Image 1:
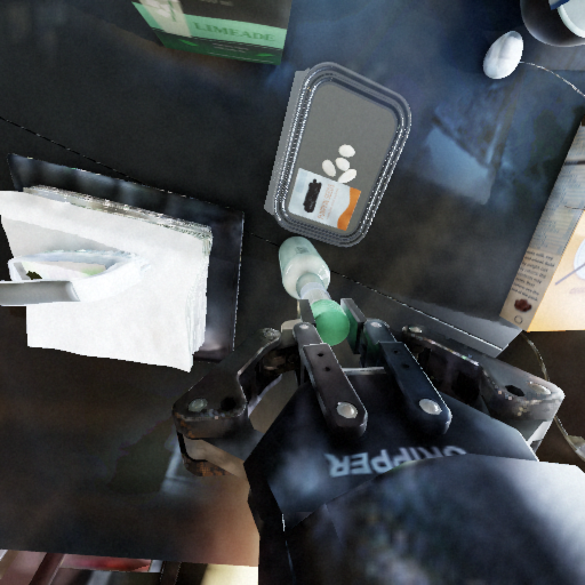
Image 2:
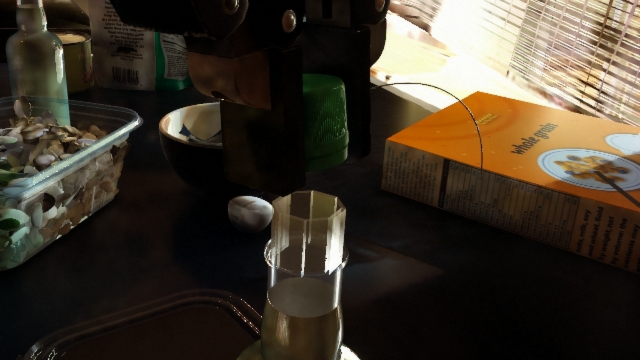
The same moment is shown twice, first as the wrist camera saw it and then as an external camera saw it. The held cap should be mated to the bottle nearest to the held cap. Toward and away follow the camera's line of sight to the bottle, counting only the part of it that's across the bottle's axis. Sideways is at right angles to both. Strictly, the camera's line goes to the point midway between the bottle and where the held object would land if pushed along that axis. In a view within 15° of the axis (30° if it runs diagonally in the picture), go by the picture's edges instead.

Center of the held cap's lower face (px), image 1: x=324, y=315
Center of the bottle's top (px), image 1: x=319, y=310
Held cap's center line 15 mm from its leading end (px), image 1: x=328, y=324
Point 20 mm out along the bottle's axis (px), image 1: x=325, y=325
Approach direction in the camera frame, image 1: [-0.10, -0.42, 0.90]
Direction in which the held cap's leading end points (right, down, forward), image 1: [-0.06, -0.30, 0.95]
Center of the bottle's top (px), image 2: x=309, y=205
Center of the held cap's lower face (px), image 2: x=302, y=157
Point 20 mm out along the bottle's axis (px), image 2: x=312, y=137
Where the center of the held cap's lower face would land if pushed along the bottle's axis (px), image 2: x=300, y=200
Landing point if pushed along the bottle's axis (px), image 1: x=320, y=306
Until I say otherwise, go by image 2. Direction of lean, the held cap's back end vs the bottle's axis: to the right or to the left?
Left
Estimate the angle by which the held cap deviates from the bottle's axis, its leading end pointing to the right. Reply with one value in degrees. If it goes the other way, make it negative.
7
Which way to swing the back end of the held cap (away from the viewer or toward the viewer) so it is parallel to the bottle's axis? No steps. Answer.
Toward
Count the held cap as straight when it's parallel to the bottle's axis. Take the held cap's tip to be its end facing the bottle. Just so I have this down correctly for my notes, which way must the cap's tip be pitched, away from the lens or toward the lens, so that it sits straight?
Away
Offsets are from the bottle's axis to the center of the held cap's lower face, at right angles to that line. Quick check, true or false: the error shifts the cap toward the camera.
False
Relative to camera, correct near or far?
Near
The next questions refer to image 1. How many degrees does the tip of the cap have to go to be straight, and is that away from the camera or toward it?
7°, toward the camera
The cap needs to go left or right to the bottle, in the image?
Left
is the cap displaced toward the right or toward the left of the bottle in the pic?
toward the right
